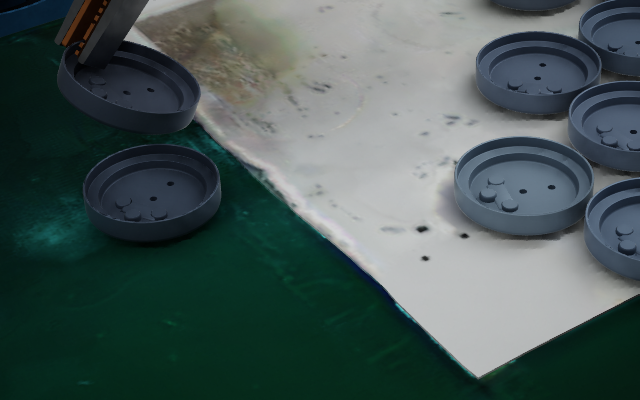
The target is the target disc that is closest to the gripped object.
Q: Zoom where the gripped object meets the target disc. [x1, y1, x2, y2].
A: [0, 10, 290, 300]
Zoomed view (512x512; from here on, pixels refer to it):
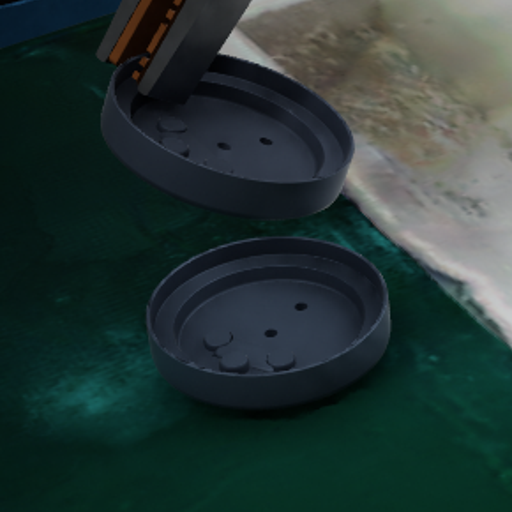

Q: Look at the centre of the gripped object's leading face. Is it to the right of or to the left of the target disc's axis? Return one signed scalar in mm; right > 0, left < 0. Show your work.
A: Leading end at [220, 157], target disc at [267, 303]
Gap along the axis ≈ 42.3 mm
Pushed straight on, it lands at [238, 292]
Its miss has a component of 26.8 px left
Scale that way ≈ 3.8 px/mm
Offset = 26.8 / 3.8 = 7.1 mm
Final answer: -7.1

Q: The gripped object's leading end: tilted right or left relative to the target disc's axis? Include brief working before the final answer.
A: Leading end at [220, 157]
10 mm back along its center line: [230, 124]
If it were straight, that would be at [216, 124]
The difference has a component of 14.5 px right
At about 3.96 px/mm, that's 14.5 / 3.96 = 3.7 mm
Its back end leans asin(3.7 / 10) = 22° that way, so its leading end points left
Final answer: left

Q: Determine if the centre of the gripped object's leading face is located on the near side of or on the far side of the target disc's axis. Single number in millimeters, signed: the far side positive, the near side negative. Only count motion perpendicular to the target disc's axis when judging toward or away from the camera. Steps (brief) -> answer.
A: Leading end at [220, 157], target disc at [267, 303]
Gap along the axis ≈ 42.3 mm
Pushed straight on, it lands at [238, 292]
Its miss has a component of 14.6 px to the far side
Scale that way ≈ 2.15 px/mm
Offset = 14.6 / 2.15 = 6.8 mm
Final answer: 6.8

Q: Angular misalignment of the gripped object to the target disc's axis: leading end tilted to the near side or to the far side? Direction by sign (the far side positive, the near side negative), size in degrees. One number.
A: -1
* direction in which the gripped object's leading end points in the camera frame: [-0.32, 0.81, 0.49]
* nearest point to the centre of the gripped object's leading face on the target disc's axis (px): [250, 168]
